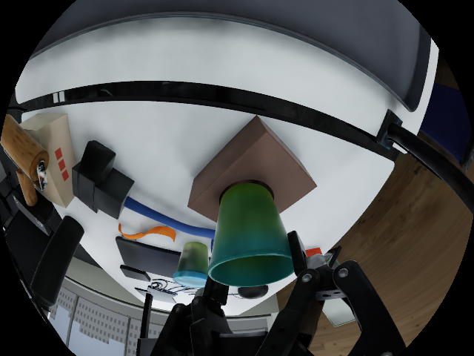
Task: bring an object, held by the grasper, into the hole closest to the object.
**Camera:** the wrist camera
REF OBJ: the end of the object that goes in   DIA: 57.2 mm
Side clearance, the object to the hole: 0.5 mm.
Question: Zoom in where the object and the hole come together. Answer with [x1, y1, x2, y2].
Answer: [140, 120, 330, 310]
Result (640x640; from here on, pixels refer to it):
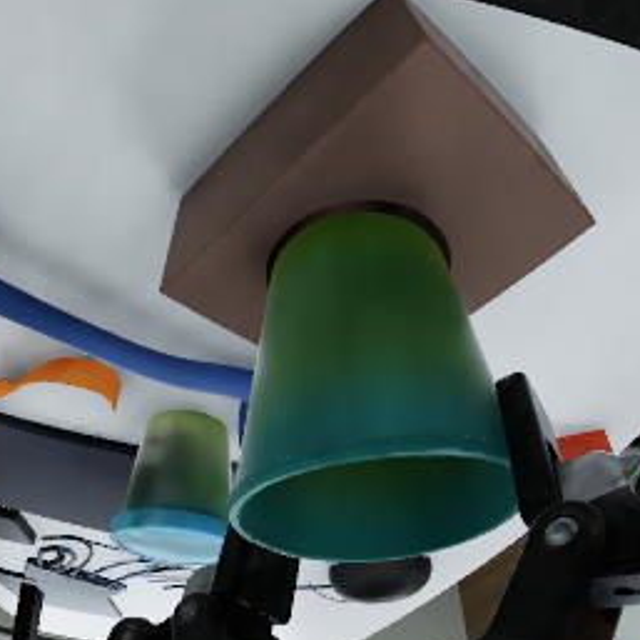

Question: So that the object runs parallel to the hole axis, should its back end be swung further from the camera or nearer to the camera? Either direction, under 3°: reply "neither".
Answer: neither

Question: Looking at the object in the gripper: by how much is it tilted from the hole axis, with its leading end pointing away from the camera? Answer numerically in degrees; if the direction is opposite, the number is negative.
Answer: 1

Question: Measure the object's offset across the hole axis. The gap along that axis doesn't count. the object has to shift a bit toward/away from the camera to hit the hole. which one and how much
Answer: away, 3 mm

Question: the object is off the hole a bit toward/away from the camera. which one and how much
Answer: toward, 3 mm

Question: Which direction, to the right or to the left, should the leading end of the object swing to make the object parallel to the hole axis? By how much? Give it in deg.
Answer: Left, 1°

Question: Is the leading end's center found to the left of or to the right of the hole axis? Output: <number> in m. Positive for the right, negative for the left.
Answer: 0.000
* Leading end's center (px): [358, 276]
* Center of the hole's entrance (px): [359, 275]
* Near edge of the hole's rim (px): [348, 201]
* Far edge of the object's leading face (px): [366, 330]
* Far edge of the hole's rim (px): [368, 334]
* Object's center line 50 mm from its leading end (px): [374, 419]
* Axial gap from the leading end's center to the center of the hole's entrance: 0.003 m
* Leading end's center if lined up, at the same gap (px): [360, 282]
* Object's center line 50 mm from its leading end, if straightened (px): [378, 419]
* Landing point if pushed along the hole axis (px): [357, 269]
